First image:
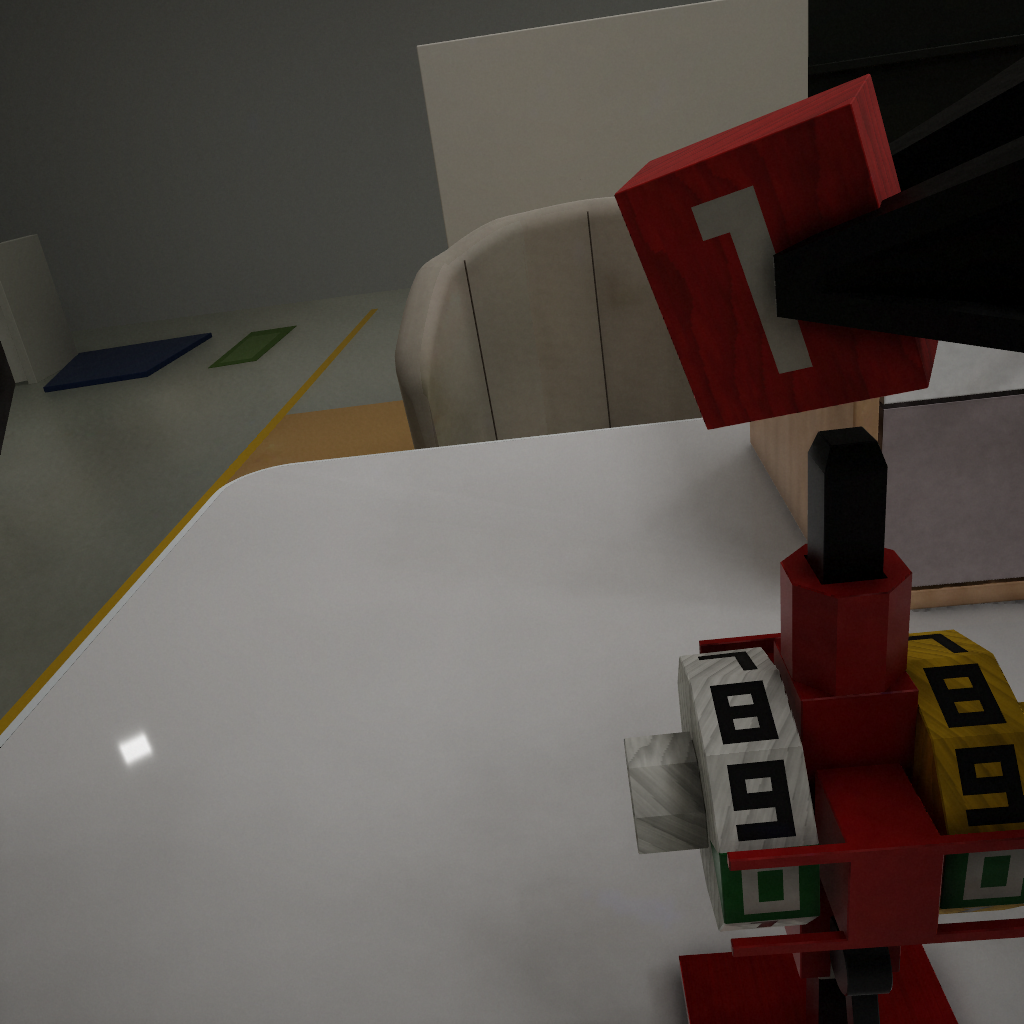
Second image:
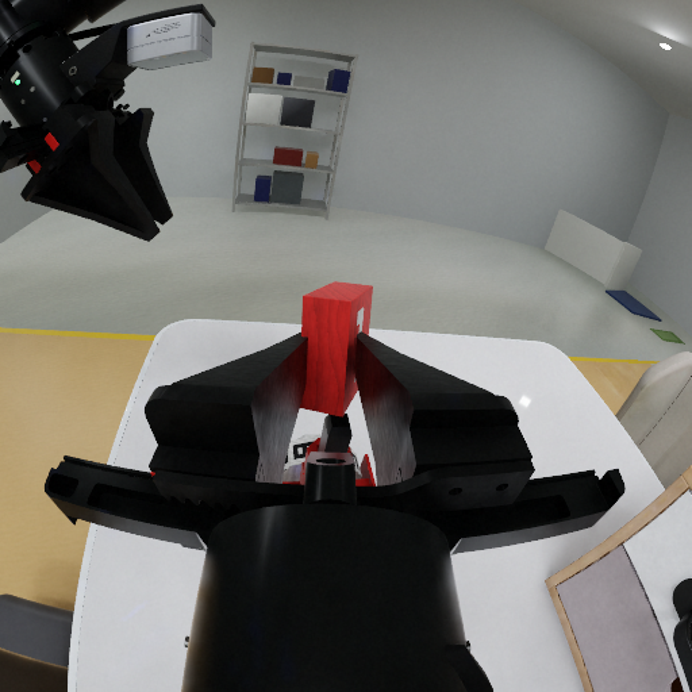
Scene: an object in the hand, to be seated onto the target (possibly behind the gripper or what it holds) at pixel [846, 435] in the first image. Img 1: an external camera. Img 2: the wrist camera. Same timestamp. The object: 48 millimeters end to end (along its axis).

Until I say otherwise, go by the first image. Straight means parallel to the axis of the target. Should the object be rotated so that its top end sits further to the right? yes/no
yes
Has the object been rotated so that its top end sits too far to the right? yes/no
no
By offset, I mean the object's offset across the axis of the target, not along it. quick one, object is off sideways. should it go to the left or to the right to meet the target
to the right
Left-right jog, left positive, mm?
-4.9 mm
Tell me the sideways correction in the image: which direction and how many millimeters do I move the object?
Right, 4.9 mm
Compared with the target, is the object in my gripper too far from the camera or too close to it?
It's too close to the camera.
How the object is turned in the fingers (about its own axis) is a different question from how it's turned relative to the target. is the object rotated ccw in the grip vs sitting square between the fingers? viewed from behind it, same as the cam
no
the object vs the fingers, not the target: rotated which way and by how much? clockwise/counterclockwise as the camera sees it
clockwise, 17.3°
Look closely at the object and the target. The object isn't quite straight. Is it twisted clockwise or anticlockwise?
clockwise
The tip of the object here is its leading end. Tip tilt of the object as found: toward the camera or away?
As found, the tip is tilted 7.9° away from the camera.
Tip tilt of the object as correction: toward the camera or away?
As correction, the tip should be tilted 7.9° toward the camera.
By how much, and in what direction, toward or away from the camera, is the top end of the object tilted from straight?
7.9° toward the camera
